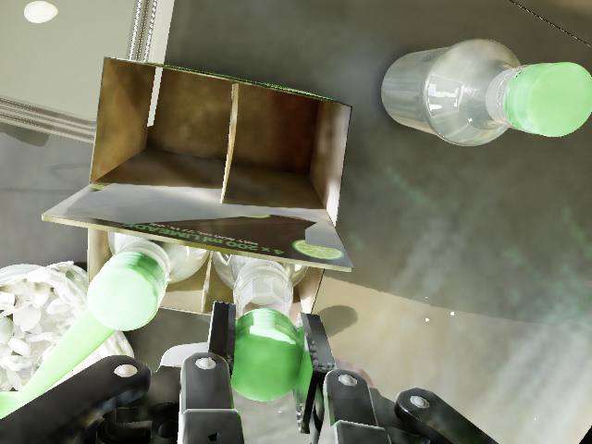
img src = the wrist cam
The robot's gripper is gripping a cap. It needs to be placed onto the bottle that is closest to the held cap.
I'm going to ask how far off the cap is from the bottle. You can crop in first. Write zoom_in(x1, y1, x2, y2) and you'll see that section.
zoom_in(190, 260, 310, 380)
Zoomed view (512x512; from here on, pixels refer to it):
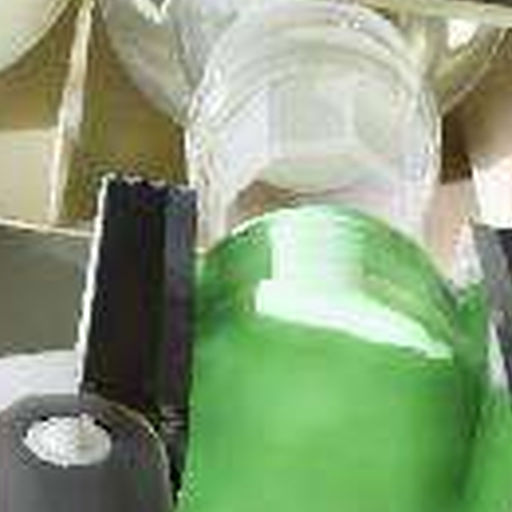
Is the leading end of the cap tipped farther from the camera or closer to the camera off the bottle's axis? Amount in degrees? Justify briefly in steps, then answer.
Leading end at (312, 347)
10 mm back along its center line: (317, 406)
If it were straight, that would be at (313, 416)
The difference has a component of 9.7 px closer to the camera
At about 11.23 px/mm, that's 9.7 / 11.23 = 0.9 mm
Its back end leans asin(0.9 / 10) = 5° that way, so its leading end points farther from the camera
So: 5 degrees farther
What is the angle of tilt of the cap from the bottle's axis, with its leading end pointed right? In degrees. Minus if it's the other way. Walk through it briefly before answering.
Leading end at (312, 347)
10 mm back along its center line: (317, 406)
If it were straight, that would be at (313, 416)
The difference has a component of 4.3 px right
At about 12.91 px/mm, that's 4.3 / 12.91 = 0.3 mm
Its back end leans asin(0.3 / 10) = 2° that way, so its leading end points left
So: -2
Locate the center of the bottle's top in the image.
(316, 237)
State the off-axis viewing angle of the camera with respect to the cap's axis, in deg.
26
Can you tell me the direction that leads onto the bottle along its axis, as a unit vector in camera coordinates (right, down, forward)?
[-0.08, -0.29, 0.95]
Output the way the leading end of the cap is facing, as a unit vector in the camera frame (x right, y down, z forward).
[-0.11, -0.21, 0.97]
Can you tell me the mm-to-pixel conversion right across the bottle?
11.2
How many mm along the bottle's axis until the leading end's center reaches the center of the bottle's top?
14.8 mm
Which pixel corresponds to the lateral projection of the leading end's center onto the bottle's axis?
(319, 324)
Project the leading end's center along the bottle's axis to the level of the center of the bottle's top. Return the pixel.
(309, 259)
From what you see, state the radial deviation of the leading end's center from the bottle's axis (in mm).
2.3
